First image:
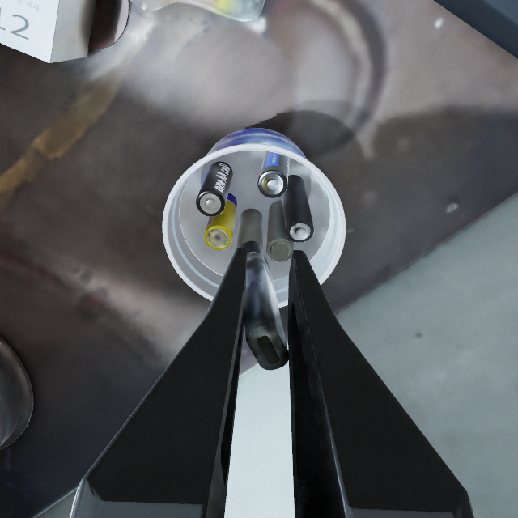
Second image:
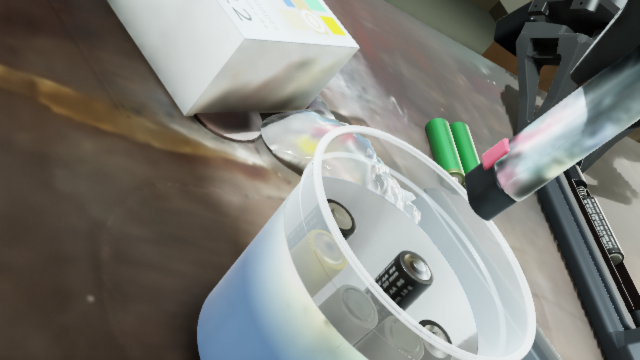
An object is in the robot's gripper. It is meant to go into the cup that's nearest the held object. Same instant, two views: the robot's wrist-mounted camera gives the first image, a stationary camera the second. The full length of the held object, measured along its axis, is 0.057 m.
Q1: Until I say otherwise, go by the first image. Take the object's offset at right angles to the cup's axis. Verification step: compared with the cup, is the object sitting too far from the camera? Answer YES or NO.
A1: YES
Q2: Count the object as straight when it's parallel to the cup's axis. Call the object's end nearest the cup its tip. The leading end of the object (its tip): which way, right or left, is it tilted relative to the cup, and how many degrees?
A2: Left, 5°
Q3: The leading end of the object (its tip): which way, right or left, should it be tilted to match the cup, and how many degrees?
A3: Right, 5°
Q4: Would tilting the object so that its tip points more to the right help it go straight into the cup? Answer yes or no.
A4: yes
